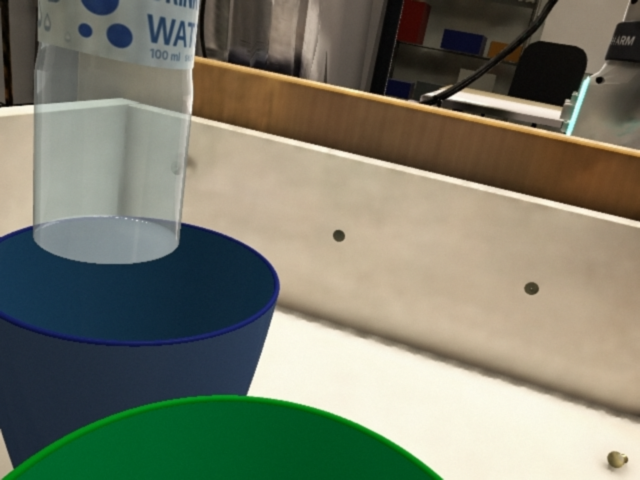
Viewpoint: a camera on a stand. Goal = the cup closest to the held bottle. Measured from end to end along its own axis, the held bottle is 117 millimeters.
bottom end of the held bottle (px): [109, 240]
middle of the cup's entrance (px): [137, 265]
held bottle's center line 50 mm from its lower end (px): [118, 53]
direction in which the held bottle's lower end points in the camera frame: [-0.17, 0.93, 0.32]
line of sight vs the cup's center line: 65 degrees
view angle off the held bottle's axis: 69 degrees

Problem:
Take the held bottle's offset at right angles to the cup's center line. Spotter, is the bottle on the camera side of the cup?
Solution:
No

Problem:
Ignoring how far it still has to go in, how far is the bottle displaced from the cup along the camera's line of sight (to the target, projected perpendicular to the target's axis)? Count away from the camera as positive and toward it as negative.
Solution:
+9 mm

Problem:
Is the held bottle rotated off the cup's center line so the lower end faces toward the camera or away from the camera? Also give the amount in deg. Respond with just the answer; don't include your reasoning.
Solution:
toward, 1 degree

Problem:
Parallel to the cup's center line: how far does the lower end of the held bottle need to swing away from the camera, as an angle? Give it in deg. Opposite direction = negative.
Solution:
1
